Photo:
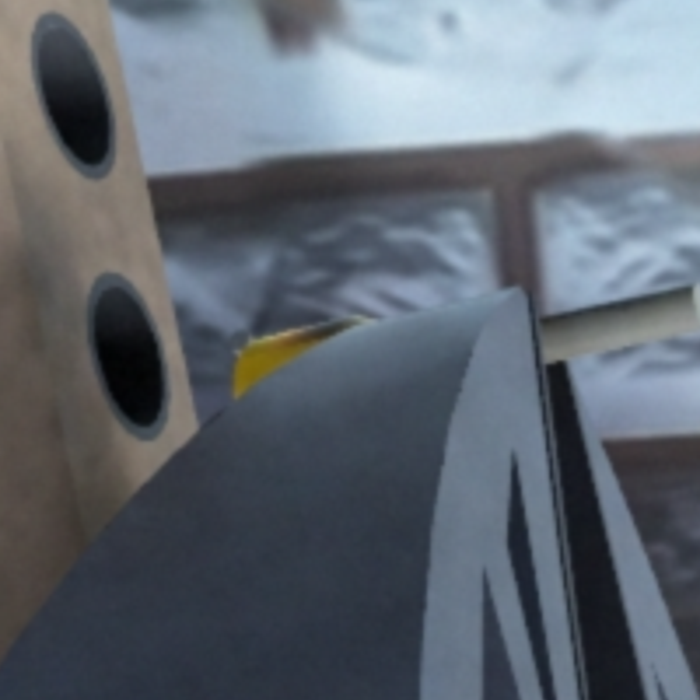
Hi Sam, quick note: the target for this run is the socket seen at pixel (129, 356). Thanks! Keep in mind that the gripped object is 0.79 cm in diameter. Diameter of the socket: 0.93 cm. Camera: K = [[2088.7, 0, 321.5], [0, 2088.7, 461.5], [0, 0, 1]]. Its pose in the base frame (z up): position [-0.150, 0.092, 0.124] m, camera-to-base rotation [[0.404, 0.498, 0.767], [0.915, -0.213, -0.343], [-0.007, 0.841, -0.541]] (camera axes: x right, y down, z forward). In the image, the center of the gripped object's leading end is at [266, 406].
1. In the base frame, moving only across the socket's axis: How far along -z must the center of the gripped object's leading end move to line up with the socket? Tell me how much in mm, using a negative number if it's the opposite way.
7.7
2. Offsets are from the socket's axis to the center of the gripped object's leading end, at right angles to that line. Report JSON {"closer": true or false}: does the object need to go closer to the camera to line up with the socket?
{"closer": false}
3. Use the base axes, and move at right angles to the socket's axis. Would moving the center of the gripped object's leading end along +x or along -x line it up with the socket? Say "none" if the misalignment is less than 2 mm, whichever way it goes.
none
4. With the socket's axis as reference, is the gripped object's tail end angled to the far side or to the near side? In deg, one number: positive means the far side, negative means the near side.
-7
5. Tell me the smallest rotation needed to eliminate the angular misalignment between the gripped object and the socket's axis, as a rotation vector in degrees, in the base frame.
[-4, 0, -5]
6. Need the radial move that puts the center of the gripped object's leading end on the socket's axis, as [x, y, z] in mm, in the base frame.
[1.4, 0.0, -7.7]
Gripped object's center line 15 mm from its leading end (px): [492, 351]
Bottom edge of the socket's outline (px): [148, 427]
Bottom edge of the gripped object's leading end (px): [282, 470]
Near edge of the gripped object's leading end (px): [235, 415]
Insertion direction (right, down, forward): [-0.91, 0.21, 0.34]
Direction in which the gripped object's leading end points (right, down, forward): [-0.87, 0.20, 0.45]
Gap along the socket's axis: 10.6 mm
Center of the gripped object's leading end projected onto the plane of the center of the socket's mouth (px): [111, 444]
